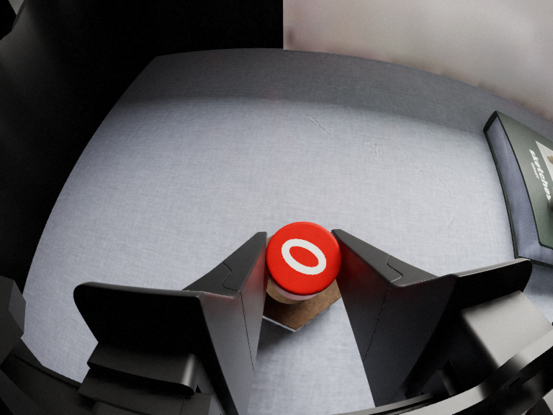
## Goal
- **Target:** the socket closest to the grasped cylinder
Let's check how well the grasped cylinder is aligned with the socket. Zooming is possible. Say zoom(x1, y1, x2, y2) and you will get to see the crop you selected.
zoom(240, 220, 370, 350)
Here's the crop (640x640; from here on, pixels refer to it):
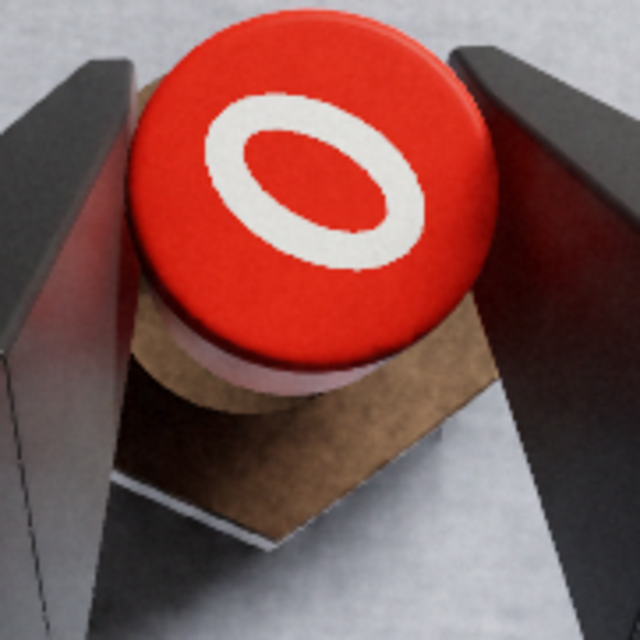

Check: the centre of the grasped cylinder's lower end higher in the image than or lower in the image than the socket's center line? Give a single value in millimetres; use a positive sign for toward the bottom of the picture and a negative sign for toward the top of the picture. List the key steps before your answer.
Lower end at (291, 250), socket at (250, 275)
Gap along the axis ≈ 11.3 mm
Pushed straight in, it lands at (285, 279)
Its miss has a component of 5.2 px toward the bottom of the picture
Scale that way ≈ 9.12 px/mm
Offset = 5.2 / 9.12 = 0.6 mm
So: +0.6

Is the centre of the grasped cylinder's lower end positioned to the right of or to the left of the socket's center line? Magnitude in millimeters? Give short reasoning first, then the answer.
Lower end at (291, 250), socket at (250, 275)
Gap along the axis ≈ 11.3 mm
Pushed straight in, it lands at (285, 279)
Its miss has a component of 34.8 px right
Scale that way ≈ 9.53 px/mm
Offset = 34.8 / 9.53 = 3.7 mm
So: 3.7 mm right

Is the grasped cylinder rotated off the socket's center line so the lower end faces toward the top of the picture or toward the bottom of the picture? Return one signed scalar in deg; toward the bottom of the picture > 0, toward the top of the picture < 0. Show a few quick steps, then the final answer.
Lower end at (291, 250)
20 mm back along its center line: (306, 207)
If it were straight, that would be at (305, 182)
The difference has a component of 23.9 px toward the bottom of the picture
At about 11.62 px/mm, that's 23.9 / 11.62 = 2.1 mm
Its upper end leans asin(2.1 / 20) = 6° that way, so its lower end points toward the top of the picture
So: -6
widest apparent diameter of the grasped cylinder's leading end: 293 px
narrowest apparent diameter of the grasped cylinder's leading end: 284 px
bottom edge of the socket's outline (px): (252, 413)
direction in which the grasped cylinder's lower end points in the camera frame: [0.03, 0.41, 0.91]
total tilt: 6°
